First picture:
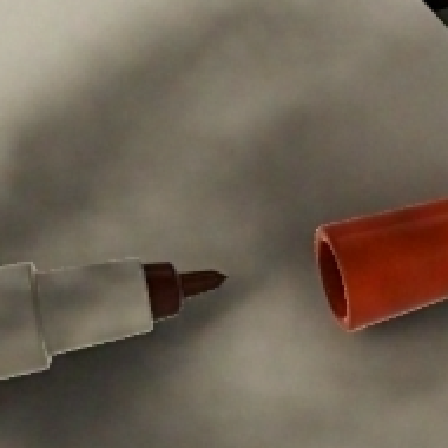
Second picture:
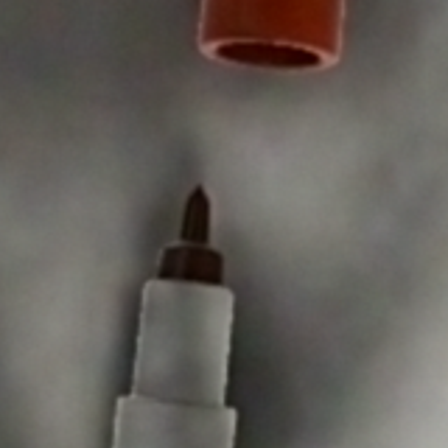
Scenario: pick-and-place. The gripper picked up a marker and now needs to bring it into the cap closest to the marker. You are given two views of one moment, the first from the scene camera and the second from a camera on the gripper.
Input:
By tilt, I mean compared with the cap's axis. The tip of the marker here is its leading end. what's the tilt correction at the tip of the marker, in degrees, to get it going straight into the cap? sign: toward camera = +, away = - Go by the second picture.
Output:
+5°
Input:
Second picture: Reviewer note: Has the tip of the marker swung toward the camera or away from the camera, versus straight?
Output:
The tip has swung 5° away from the camera.
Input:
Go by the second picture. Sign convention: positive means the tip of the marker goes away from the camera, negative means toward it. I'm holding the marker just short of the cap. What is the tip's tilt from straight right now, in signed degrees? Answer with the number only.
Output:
5
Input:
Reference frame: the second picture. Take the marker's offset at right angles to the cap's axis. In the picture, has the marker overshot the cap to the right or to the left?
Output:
It has overshot to the left.
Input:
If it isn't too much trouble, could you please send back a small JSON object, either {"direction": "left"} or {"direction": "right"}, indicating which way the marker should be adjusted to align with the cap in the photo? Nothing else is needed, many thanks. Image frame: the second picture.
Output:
{"direction": "right"}
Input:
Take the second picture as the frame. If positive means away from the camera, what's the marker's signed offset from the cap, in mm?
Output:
+1.5 mm
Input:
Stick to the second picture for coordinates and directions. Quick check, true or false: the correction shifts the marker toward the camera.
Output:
True
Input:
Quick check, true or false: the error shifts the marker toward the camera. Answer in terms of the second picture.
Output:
False
